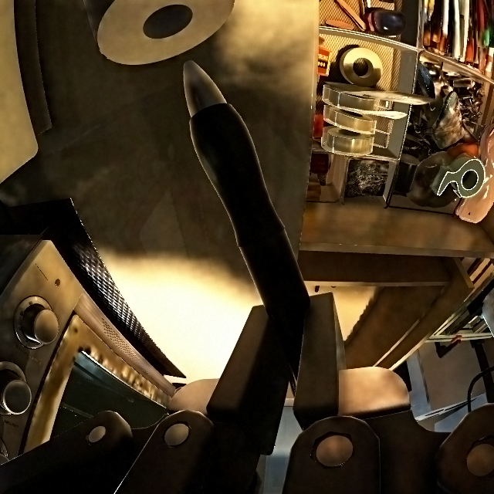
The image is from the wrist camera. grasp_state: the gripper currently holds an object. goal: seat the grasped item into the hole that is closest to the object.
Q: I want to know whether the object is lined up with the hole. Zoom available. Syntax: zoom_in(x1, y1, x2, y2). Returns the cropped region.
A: zoom_in(30, 0, 270, 240)
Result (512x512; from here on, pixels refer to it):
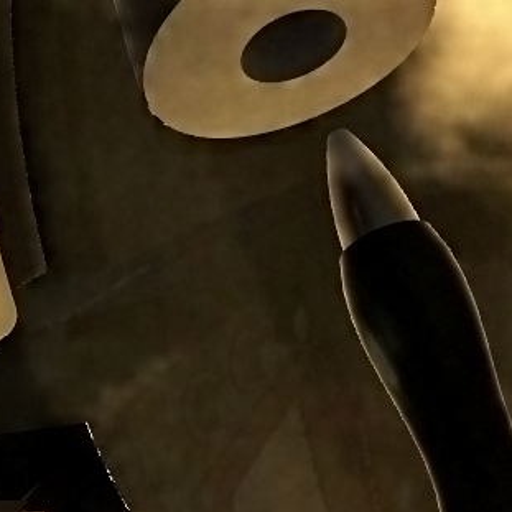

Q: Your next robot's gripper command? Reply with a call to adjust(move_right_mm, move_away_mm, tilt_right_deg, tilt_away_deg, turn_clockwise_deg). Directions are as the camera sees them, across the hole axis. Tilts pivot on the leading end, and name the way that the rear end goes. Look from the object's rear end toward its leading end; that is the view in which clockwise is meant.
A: adjust(0.0, -2.2, 2, 3, 0)

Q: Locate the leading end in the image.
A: [337, 133]

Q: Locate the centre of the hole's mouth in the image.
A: [294, 47]

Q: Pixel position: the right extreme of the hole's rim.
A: [345, 25]

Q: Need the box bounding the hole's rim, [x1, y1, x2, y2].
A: [240, 9, 346, 82]

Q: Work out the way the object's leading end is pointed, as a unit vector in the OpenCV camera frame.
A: [-0.37, -0.91, -0.20]

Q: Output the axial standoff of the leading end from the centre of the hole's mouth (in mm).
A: 14.4 mm

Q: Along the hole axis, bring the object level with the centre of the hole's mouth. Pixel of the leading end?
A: [298, 56]
